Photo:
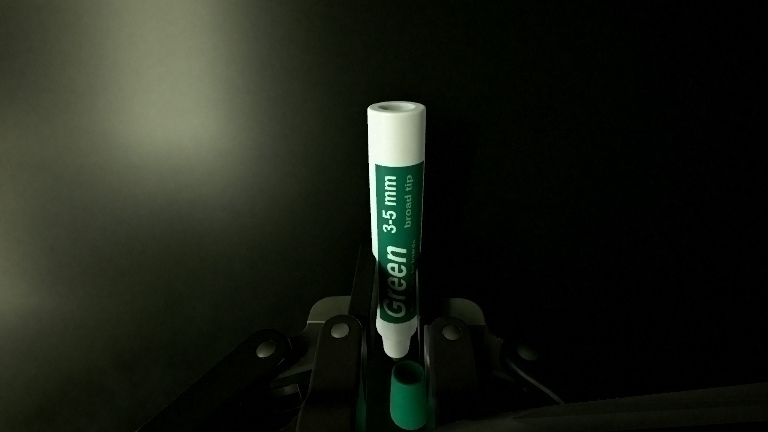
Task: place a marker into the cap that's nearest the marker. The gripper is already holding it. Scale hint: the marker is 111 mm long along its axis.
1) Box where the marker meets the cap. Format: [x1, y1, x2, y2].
[330, 280, 480, 430]
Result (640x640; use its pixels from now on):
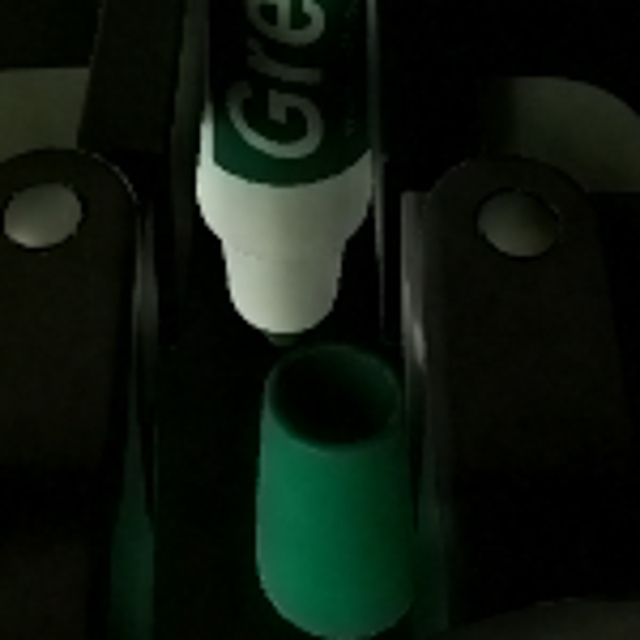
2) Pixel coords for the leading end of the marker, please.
(283, 335)
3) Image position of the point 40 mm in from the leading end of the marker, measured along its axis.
(283, 47)
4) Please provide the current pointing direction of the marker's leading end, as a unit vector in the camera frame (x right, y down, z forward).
[0.02, 0.87, 0.49]
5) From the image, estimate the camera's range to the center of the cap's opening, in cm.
17.3 cm
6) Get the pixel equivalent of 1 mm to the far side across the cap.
6.9
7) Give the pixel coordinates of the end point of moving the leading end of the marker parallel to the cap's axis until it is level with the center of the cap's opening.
(283, 391)
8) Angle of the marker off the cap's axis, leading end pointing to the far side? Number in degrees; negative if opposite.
11
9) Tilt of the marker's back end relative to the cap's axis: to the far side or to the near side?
Near side
